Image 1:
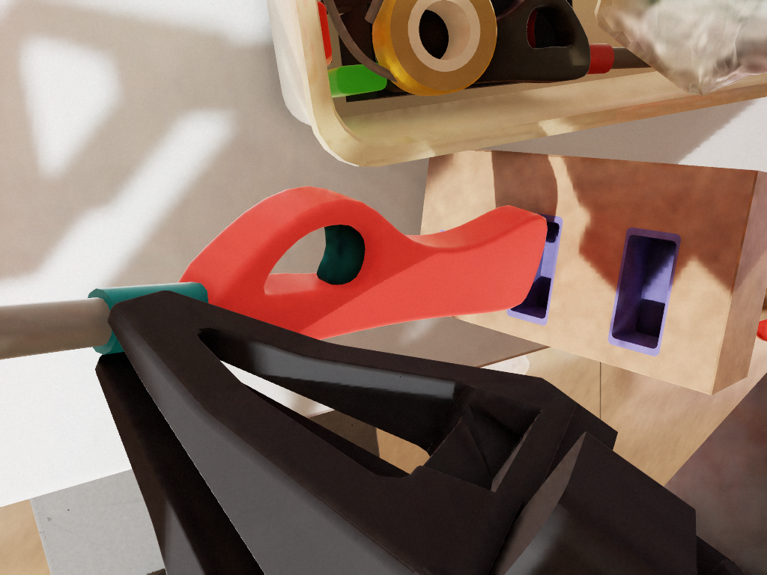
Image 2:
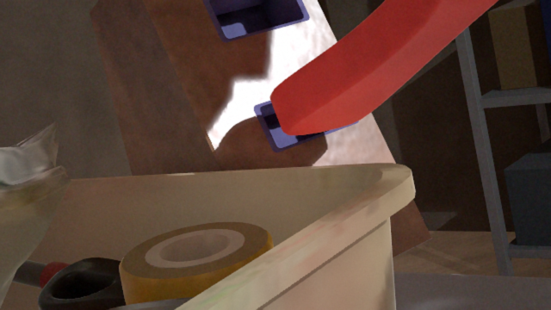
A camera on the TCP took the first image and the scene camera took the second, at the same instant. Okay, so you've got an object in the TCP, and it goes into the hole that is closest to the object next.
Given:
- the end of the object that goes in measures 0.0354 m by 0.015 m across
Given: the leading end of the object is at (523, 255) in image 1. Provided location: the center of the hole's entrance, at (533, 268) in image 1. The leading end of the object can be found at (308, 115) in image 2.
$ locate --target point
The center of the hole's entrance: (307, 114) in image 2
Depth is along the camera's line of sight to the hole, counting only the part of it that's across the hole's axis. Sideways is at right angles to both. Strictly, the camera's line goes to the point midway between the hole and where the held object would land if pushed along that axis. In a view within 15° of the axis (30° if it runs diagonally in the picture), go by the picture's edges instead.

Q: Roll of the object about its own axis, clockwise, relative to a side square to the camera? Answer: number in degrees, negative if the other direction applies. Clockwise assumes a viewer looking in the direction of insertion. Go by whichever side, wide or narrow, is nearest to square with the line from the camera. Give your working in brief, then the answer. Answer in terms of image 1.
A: Across its leading end, its midline runs from (516, 281) to (531, 229)
Square to the camera, that would run from (525, 283) to (522, 228)
So it's rolled about 22° clockwise
=> +22

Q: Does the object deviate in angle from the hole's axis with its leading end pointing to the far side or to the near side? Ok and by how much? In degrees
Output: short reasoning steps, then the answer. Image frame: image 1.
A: Leading end at (523, 255)
50 mm back along its center line: (450, 260)
If it were straight, that would be at (438, 259)
The difference has a component of 10.7 px to the near side
At about 2.45 px/mm, that's 10.7 / 2.45 = 4.4 mm
Its tail end leans asin(4.4 / 50) = 5° that way, so its leading end points to the far side
=> 5 deg to the far side

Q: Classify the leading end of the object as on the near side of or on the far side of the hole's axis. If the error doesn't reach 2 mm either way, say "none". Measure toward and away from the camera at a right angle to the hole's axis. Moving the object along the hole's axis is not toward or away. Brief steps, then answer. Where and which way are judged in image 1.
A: Image 1: leading end at (523, 255), hole at (533, 268)
Image 2: leading end at (308, 115), hole at (307, 114)
Let g be the gap along the axis, d the offset away from image 1's camera, and s the offset downward in image 1
s ≈ -4.9 mm
In image 1 it looks 3.2 mm out along the axis: 0.52 g + 0.85 d + 0.02 s = 3.2
In image 2 it looks -0.1 mm out along the axis: 0.63 g + 0.01 d + 0.78 s = -0.1
Solving: g = 5.9 mm, d = 0.3 mm
=> none

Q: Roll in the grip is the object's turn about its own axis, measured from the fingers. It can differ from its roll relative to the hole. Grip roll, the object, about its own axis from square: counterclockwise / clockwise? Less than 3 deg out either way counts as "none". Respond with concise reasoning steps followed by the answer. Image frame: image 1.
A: Across its leading end, its midline runs from (516, 281) to (531, 229)
Square in the fingers, that would run from (509, 278) to (538, 232)
So it's rolled about 16° counterclockwise
=> Counterclockwise

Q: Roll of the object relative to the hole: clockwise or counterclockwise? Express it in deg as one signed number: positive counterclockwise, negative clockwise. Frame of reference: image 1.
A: -8

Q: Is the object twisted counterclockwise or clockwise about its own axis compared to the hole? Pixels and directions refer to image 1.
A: Clockwise
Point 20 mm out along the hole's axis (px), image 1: (503, 270)
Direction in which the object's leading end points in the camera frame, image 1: [0.63, -0.07, 0.77]
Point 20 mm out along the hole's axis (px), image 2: (338, 92)
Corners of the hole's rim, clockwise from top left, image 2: (258, 107), (335, 81), (354, 121), (278, 149)
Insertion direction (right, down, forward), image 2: [-0.49, 0.33, 0.81]
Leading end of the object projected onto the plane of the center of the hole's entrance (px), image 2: (299, 121)
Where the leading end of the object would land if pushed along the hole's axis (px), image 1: (532, 255)
